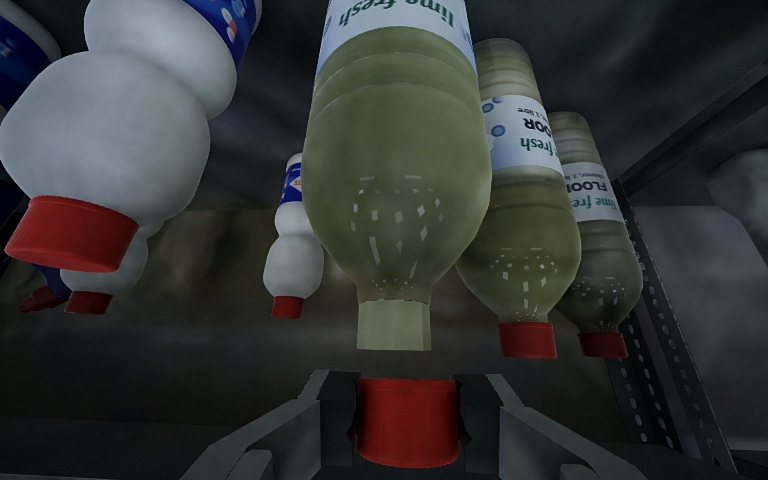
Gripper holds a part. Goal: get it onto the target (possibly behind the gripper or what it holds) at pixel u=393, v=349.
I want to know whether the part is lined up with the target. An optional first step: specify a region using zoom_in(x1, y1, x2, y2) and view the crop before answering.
zoom_in(320, 280, 520, 480)
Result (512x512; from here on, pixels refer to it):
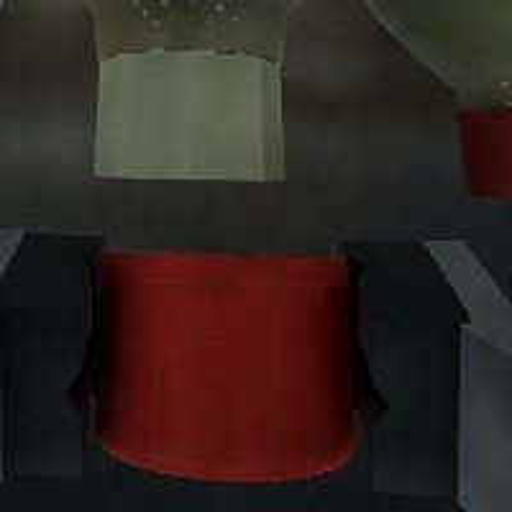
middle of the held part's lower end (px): [220, 254]
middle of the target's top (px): [187, 178]
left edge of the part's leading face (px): [98, 250]
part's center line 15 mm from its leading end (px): [223, 402]
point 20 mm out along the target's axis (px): [186, 356]
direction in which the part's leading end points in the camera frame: [0.02, -0.88, 0.47]
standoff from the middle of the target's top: 8.6 mm
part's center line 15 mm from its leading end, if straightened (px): [222, 398]
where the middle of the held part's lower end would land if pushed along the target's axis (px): [219, 179]
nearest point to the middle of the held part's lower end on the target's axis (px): [187, 251]
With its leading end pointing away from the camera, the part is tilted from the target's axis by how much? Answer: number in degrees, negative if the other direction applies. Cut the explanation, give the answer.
6
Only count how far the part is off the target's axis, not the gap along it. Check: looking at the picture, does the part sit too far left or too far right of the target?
Too far right
